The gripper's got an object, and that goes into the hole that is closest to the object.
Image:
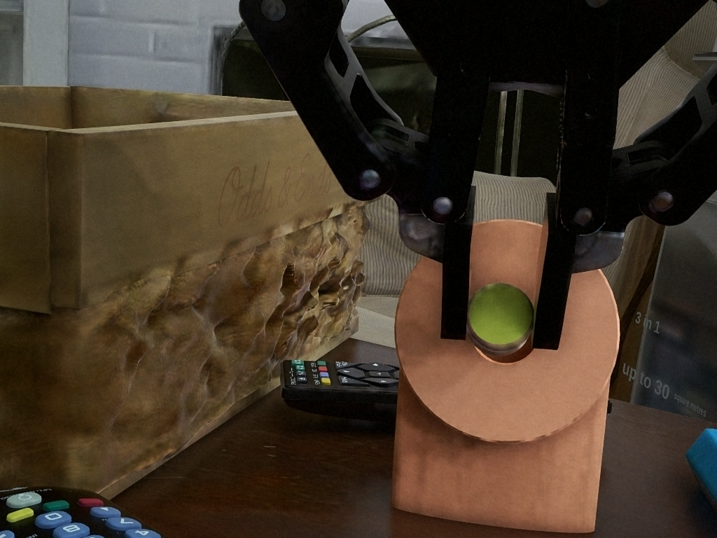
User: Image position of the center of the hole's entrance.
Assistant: (505, 330)

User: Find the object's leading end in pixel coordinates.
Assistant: (498, 324)

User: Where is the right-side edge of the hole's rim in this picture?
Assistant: (539, 330)

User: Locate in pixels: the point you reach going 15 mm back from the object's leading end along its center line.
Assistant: (499, 318)

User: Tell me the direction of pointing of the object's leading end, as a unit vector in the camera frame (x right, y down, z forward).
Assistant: [0.10, 0.16, 0.98]

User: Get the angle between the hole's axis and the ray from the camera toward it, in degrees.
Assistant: 2 degrees

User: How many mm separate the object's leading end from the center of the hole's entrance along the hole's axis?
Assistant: Can't tell exactly when looking along the axis: about 0 to 18 mm. A side view would settle it.

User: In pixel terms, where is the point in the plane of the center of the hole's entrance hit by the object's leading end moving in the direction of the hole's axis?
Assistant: (499, 323)

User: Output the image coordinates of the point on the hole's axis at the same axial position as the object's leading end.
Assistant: (504, 331)

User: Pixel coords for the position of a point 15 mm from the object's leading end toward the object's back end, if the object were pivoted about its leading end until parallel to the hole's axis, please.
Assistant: (496, 324)

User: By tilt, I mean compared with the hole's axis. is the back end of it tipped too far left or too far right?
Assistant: right

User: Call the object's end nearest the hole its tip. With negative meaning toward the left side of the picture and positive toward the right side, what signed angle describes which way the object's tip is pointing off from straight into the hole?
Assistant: -4°

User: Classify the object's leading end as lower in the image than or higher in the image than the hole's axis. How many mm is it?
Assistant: Higher, 2.0 mm

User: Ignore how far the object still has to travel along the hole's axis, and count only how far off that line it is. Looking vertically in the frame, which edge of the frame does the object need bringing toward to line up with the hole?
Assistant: The bottom edge

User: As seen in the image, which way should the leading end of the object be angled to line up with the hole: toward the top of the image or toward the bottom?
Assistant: top

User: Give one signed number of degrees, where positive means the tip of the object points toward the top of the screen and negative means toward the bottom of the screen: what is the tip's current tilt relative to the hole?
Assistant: -7

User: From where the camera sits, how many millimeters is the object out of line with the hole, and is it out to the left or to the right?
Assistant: 1.6 mm, to the left

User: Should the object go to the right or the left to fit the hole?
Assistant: It should go to the right.
